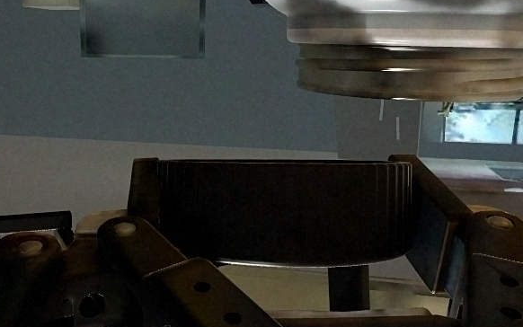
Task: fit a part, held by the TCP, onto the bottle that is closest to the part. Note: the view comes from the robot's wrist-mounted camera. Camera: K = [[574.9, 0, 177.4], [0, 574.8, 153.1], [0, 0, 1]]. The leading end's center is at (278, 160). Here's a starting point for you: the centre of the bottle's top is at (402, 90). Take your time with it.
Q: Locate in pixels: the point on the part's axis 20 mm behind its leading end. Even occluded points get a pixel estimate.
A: (278, 233)

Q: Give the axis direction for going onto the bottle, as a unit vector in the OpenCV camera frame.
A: [0.02, -0.98, -0.20]

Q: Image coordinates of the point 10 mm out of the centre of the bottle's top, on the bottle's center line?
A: (399, 126)

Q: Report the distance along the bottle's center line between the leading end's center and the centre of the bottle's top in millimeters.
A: 19.2 mm

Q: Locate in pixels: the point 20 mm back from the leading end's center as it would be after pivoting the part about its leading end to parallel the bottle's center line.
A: (274, 230)

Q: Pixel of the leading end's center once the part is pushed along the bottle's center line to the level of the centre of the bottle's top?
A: (282, 90)

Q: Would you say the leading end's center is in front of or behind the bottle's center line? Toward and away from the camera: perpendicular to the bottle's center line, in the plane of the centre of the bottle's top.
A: In front

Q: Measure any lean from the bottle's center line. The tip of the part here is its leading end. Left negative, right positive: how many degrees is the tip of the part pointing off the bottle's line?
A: -4°

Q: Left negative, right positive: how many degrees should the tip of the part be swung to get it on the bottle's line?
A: 4°

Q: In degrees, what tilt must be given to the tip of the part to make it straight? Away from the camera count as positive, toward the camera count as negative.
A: -10°
